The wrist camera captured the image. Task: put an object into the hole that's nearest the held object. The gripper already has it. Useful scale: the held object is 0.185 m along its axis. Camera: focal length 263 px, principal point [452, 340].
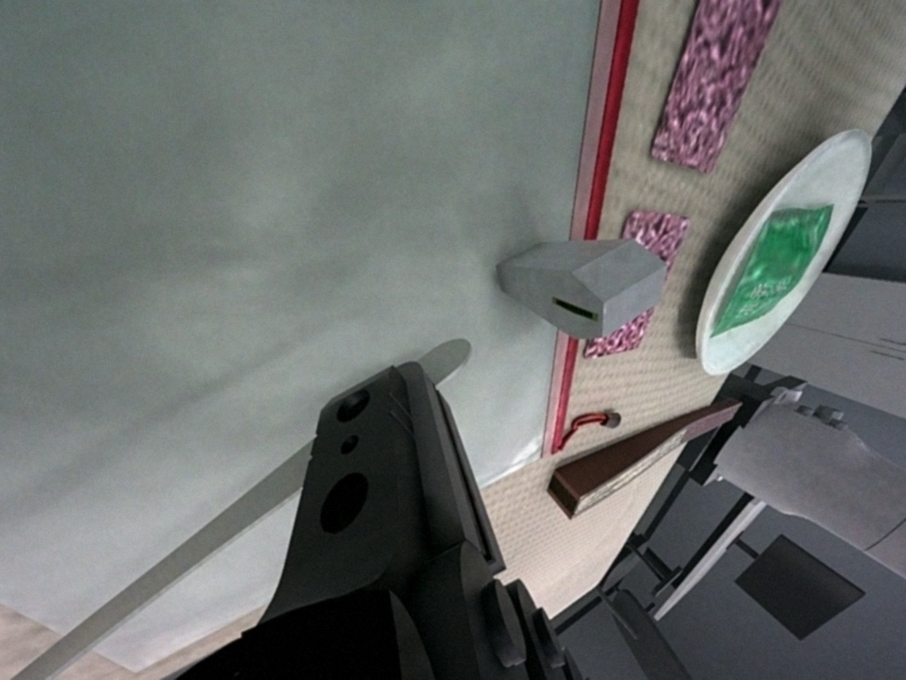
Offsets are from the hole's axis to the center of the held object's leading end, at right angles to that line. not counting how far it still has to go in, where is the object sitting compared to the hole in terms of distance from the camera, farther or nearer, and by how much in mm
nearer, 5.2 mm
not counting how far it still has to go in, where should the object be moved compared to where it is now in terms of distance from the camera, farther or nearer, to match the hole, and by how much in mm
farther, 5.2 mm
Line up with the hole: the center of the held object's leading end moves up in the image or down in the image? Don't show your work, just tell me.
Down
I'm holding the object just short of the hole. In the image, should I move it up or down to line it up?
down
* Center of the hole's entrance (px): [573, 309]
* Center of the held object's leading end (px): [468, 342]
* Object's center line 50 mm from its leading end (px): [297, 473]
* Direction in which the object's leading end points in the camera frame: [0.79, -0.59, 0.17]
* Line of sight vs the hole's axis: 53 degrees
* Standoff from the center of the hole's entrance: 35.1 mm
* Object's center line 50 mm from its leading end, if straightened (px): [276, 450]
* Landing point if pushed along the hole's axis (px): [571, 284]
